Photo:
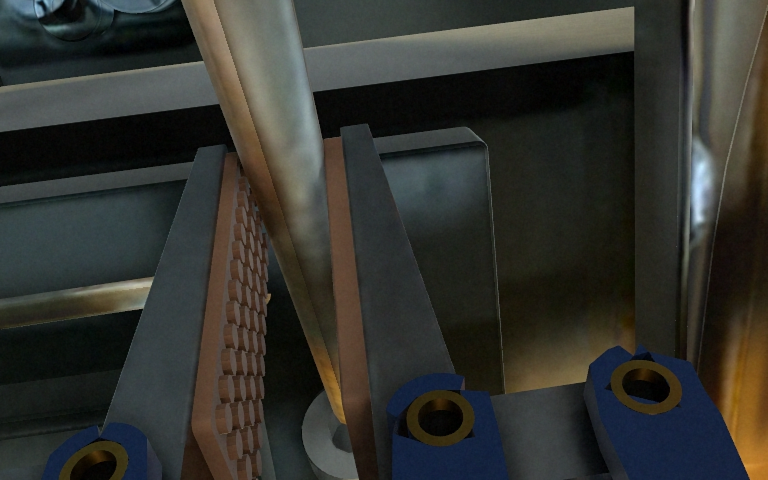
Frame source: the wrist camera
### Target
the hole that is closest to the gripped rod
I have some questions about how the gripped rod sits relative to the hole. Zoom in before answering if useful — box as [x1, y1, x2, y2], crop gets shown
[290, 350, 420, 480]
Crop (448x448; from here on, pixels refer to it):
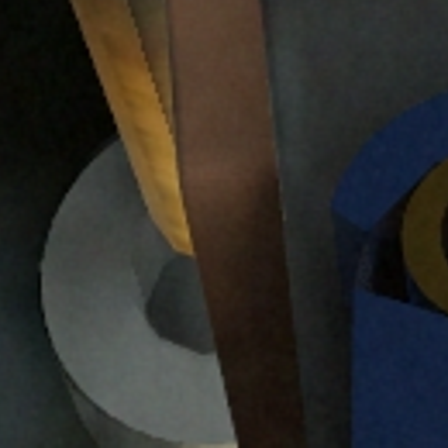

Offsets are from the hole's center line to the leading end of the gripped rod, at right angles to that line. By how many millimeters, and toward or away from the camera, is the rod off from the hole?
4 mm away from the camera.

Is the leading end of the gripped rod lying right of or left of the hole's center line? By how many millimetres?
2 mm right

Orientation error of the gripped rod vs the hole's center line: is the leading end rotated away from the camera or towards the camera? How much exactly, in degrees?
3 degrees away
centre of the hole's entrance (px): [217, 267]
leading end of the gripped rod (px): [225, 187]
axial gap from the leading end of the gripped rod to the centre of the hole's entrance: 5 mm
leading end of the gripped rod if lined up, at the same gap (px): [211, 244]
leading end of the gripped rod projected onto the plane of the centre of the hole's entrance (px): [230, 210]
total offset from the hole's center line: 5 mm
